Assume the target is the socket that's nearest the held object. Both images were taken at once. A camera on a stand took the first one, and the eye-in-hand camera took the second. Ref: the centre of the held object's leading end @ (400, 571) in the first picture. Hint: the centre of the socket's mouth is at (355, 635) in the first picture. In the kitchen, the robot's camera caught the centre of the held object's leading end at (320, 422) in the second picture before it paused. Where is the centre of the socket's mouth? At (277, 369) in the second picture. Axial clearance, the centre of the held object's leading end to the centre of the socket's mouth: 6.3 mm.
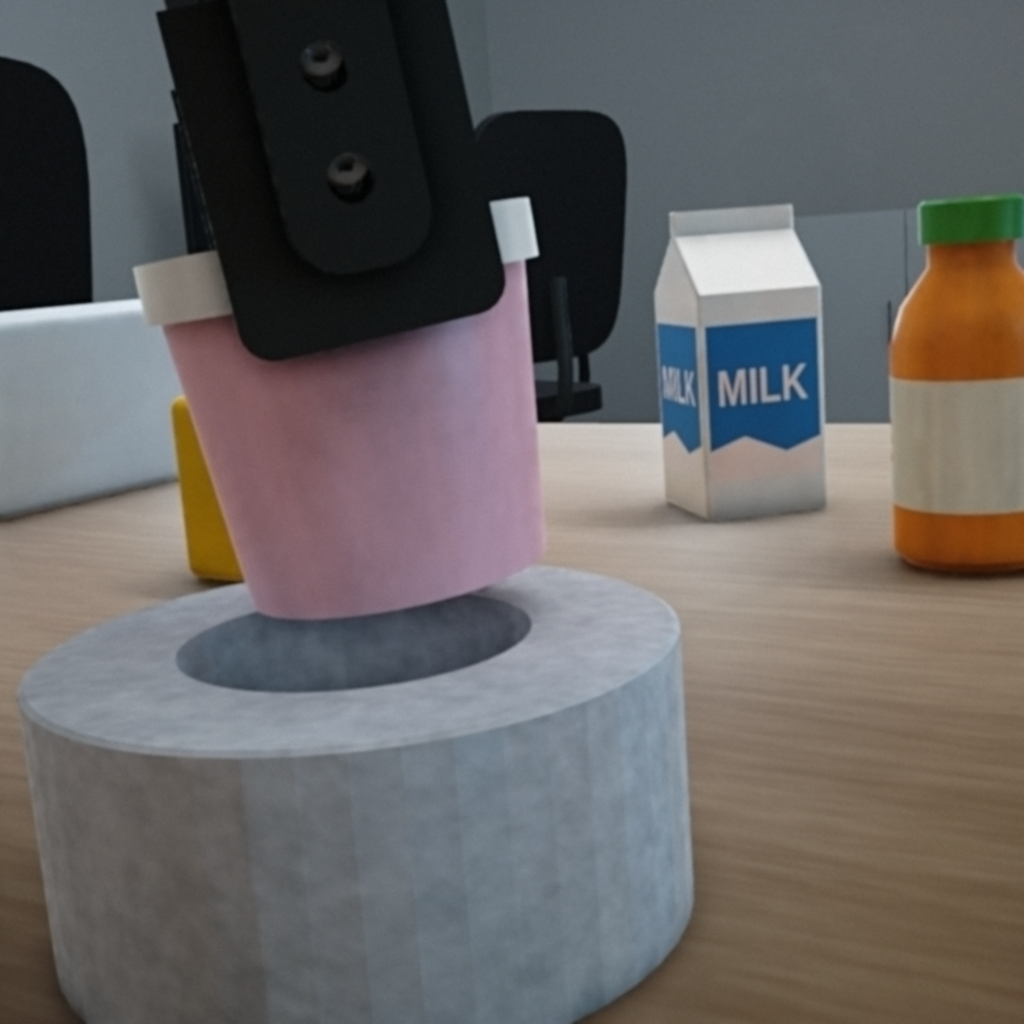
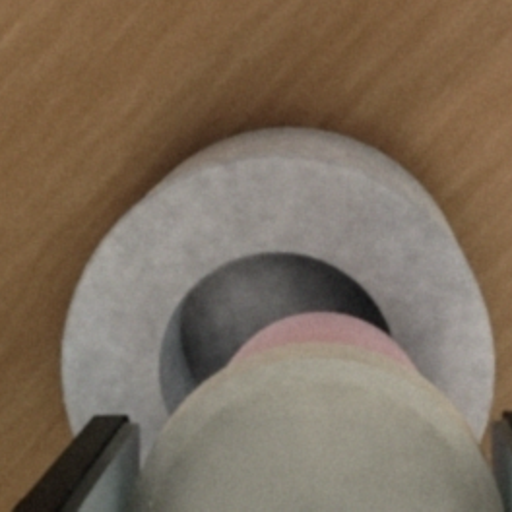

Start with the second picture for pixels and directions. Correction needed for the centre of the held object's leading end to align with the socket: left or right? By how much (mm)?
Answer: 10 mm left
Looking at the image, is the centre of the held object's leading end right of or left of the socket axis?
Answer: right
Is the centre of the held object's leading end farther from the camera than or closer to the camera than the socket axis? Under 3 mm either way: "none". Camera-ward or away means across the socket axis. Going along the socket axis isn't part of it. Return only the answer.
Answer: farther
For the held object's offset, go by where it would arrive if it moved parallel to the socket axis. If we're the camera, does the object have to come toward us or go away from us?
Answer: toward us
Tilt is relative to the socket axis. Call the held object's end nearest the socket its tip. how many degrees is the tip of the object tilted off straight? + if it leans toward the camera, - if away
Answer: -5.9°
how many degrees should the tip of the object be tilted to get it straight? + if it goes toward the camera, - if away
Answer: +5.9°
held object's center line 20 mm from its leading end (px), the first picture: (374, 440)
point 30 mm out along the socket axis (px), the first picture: (335, 425)
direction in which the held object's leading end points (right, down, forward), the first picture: [0.17, 0.97, 0.19]
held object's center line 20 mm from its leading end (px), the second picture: (319, 465)
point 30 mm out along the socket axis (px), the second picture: (263, 442)
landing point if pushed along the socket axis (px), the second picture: (321, 407)
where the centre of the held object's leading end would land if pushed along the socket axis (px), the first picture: (403, 613)
